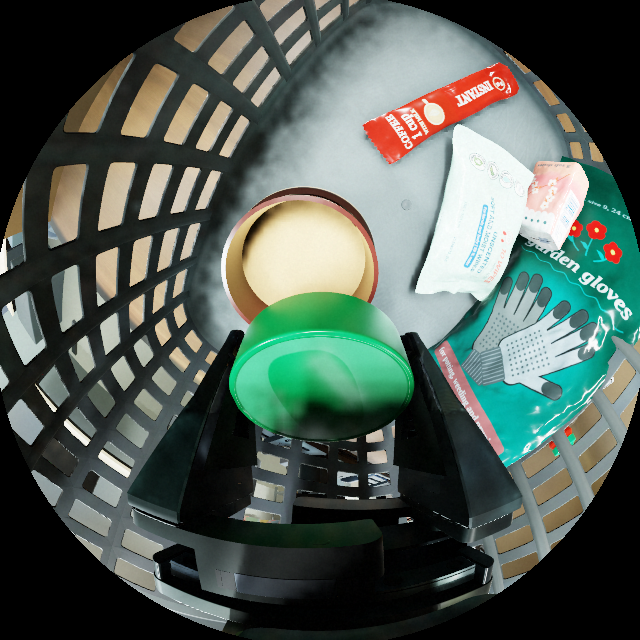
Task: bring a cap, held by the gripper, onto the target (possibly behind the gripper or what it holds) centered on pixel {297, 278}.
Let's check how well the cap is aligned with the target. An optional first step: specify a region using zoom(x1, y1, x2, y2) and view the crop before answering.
zoom(80, 140, 450, 510)
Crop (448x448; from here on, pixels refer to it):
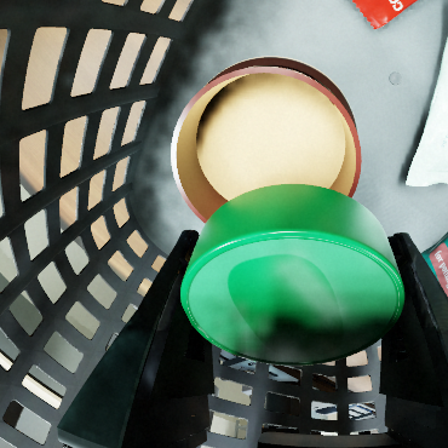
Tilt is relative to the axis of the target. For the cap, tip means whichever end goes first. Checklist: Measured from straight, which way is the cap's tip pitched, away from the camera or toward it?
The tip is pitched 3° toward the camera.
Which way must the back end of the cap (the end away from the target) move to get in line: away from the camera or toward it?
Toward it
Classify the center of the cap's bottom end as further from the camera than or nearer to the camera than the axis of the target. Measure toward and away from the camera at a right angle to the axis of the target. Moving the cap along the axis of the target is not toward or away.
further
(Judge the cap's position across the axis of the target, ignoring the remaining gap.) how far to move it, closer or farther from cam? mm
closer, 33.6 mm
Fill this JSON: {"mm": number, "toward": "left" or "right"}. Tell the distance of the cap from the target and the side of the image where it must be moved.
{"mm": 12.9, "toward": "left"}
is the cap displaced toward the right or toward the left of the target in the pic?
toward the right
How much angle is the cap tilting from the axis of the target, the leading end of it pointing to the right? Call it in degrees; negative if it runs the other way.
-1
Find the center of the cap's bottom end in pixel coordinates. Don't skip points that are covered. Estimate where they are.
(292,271)
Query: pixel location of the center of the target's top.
(263,167)
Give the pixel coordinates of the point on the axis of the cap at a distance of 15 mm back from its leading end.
(292,306)
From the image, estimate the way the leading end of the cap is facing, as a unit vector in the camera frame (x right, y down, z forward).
[0.02, -0.57, 0.82]
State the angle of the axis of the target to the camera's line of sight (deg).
22
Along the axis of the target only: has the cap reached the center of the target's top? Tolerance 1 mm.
no
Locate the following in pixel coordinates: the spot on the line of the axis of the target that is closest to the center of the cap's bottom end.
(260,176)
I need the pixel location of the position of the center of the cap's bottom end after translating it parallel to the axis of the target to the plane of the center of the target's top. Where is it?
(293,258)
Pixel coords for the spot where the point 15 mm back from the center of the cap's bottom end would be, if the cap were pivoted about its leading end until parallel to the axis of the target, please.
(292,304)
